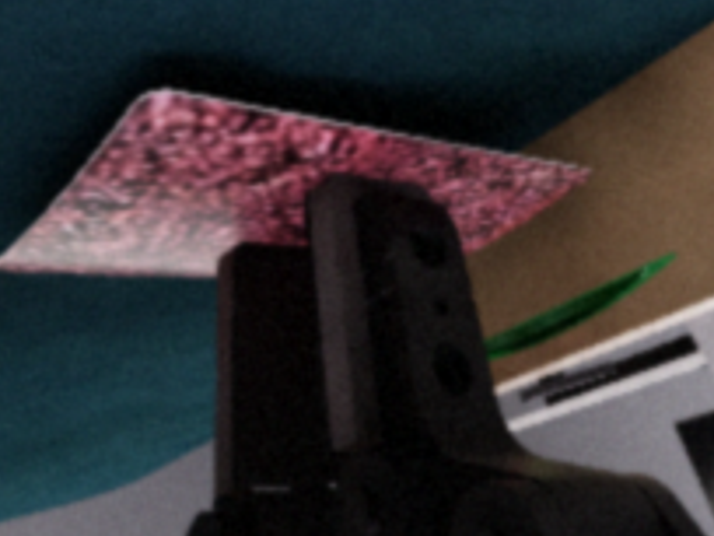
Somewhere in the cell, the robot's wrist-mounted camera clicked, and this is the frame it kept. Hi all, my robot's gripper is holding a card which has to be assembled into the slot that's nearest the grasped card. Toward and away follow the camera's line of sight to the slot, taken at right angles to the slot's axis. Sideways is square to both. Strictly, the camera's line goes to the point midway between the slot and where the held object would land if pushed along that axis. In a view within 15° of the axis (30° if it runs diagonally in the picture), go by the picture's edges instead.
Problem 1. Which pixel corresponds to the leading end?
[490, 236]
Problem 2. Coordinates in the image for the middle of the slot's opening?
[539, 329]
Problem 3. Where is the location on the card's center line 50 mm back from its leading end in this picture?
[286, 218]
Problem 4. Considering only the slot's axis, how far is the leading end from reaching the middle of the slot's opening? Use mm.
12.9 mm
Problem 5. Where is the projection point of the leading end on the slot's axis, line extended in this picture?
[498, 338]
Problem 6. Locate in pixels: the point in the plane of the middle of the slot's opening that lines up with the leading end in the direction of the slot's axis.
[531, 232]
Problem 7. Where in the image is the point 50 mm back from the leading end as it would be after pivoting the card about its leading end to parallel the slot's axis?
[285, 254]
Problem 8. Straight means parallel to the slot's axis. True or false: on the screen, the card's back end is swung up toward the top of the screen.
True
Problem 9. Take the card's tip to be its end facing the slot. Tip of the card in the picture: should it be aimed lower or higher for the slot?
higher
